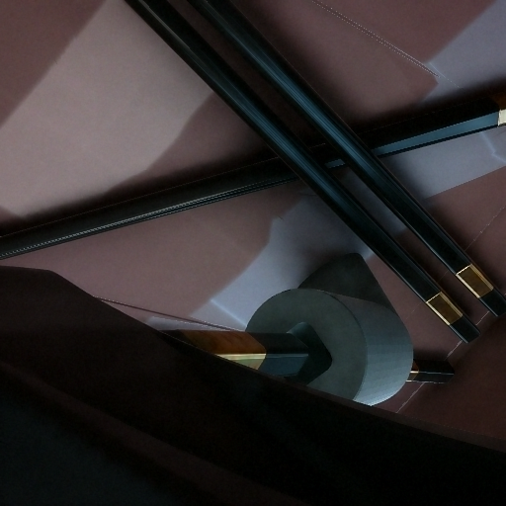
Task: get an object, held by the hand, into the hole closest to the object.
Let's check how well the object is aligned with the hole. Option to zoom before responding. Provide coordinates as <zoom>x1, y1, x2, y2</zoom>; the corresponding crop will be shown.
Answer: <zoom>210, 290, 350, 430</zoom>
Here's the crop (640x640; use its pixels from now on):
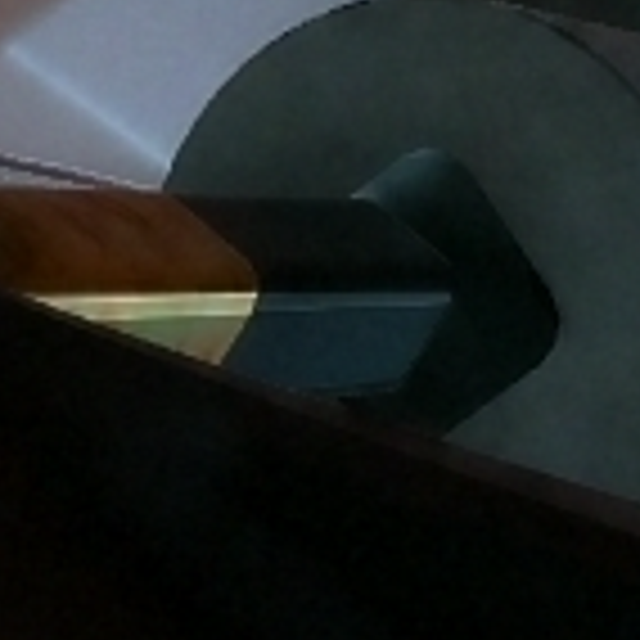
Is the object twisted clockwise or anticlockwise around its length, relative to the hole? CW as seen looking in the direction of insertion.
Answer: anticlockwise
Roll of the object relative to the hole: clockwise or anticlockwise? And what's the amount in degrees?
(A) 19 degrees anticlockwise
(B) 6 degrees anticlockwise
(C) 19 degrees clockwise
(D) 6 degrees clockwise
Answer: A
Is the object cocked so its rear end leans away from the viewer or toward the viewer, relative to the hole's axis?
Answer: away
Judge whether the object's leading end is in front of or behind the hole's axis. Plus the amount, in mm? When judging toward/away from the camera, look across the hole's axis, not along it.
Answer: behind, 0.3 mm
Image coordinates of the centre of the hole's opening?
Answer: (413, 301)
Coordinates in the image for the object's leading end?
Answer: (379, 294)
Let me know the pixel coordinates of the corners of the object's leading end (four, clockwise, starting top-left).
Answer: (363, 185), (477, 277), (396, 406), (285, 310)
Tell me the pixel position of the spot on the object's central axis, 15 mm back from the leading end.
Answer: (206, 300)
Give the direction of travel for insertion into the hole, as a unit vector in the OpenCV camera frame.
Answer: [0.44, 0.13, 0.89]
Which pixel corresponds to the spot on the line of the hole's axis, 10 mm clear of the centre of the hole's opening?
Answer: (327, 306)
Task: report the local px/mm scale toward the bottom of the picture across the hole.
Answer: 22.0
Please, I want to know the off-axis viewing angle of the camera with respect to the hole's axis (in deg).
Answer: 22 degrees
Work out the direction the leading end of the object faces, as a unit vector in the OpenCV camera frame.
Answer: [0.52, 0.13, 0.84]
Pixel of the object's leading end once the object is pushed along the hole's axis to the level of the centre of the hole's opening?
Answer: (407, 293)
